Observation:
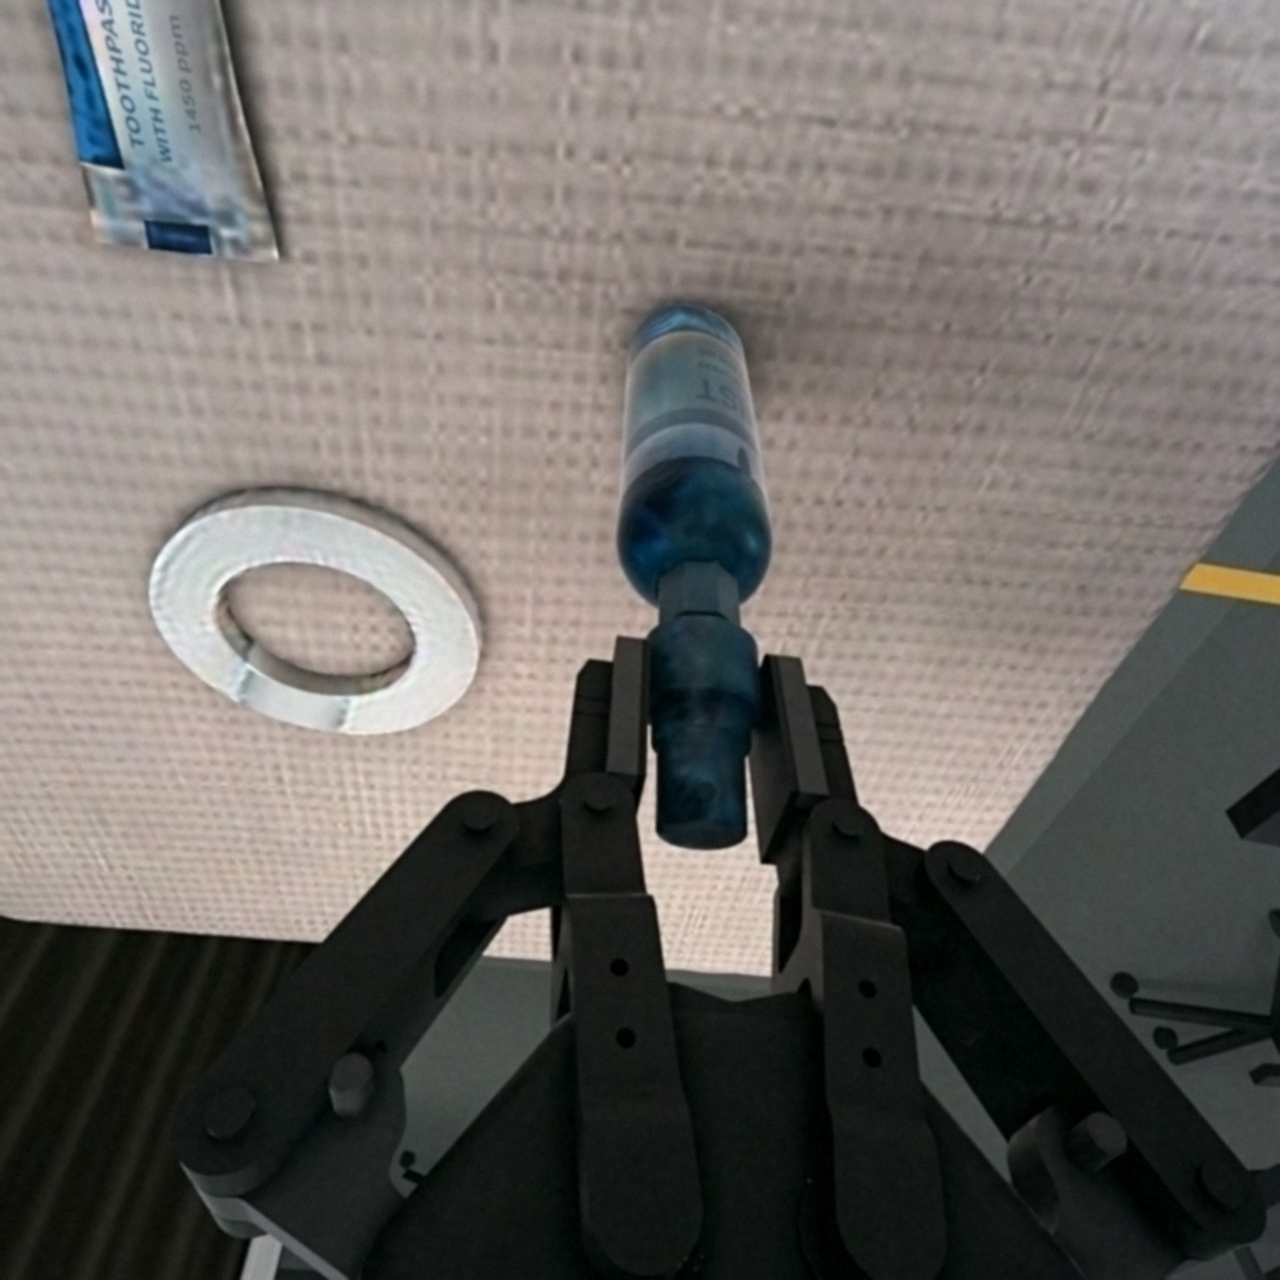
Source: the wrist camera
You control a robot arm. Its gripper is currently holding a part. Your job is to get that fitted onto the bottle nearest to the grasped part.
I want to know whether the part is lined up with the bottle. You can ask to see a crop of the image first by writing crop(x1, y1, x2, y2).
crop(550, 550, 880, 880)
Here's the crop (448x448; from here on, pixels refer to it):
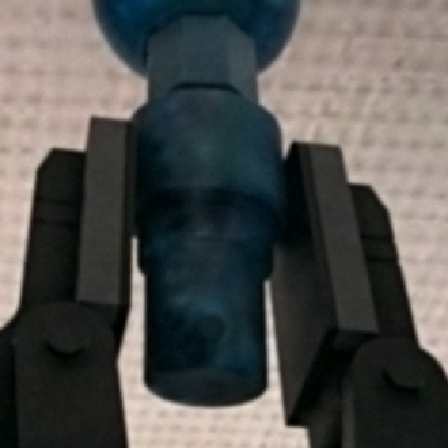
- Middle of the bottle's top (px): [202, 125]
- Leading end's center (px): [204, 130]
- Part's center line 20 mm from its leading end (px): [201, 244]
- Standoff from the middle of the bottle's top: 3.6 mm
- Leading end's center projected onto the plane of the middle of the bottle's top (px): [203, 115]
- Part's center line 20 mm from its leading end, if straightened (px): [208, 227]

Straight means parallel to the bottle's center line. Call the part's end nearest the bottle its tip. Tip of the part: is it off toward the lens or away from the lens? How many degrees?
Toward the lens, 12°

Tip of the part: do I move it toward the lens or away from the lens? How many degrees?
Away from the lens, 12°

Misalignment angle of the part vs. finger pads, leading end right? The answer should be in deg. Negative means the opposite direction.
0

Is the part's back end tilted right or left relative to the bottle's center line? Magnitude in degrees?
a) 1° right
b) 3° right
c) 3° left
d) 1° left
c

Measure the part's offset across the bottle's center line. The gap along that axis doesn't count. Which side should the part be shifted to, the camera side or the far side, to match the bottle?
The far side, 2.3 mm.
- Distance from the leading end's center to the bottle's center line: 2.3 mm
